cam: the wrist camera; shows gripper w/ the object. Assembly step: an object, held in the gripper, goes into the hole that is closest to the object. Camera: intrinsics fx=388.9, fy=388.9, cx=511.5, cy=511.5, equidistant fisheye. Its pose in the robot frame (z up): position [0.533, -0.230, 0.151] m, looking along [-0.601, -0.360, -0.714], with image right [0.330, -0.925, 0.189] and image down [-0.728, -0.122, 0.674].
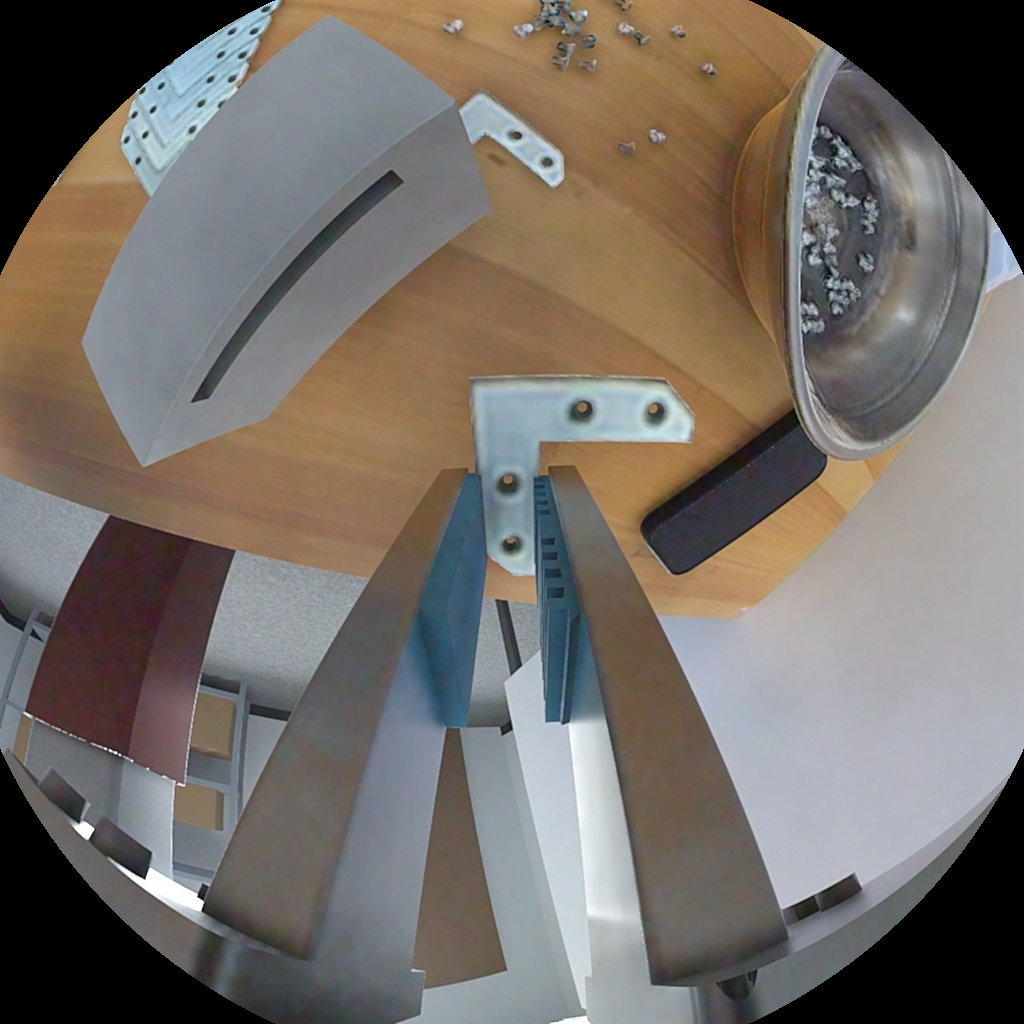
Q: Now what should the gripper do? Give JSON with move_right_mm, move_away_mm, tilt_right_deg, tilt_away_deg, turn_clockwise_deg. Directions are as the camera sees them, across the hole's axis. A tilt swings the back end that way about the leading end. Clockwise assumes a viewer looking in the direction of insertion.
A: {"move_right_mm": -17.4, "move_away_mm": -15.2, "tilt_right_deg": -11, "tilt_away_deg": -2, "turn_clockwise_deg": 1}
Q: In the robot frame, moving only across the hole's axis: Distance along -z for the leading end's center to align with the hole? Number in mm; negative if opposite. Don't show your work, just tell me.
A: -17.7
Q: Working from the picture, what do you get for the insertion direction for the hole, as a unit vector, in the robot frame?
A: [0.52, 0.74, -0.42]
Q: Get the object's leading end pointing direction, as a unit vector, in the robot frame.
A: [0.39, 0.86, -0.34]
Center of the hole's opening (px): (275, 293)
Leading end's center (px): (469, 377)
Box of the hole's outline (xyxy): [189, 168, 404, 403]
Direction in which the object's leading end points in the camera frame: [-0.73, -0.61, -0.30]
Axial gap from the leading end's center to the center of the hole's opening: 31.2 mm
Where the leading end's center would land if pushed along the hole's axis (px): (375, 260)
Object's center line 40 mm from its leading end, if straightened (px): (585, 533)
